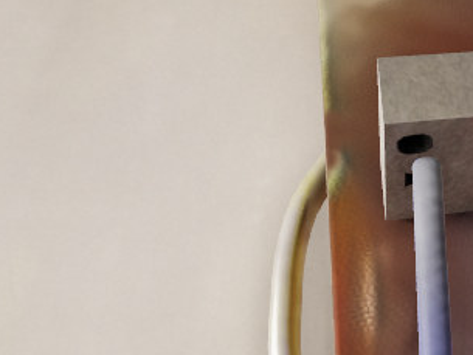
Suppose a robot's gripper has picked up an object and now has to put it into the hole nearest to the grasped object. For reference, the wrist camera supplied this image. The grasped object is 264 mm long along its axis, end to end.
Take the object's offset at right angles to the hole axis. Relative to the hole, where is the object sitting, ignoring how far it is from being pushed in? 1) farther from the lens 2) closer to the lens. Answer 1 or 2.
2
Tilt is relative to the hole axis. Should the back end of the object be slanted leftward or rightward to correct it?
It should be slanted rightward.
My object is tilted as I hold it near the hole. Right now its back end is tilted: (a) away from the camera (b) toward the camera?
a
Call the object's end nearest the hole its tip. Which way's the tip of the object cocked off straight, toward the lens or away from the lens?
Toward
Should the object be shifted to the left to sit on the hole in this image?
Yes
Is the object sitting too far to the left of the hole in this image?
No
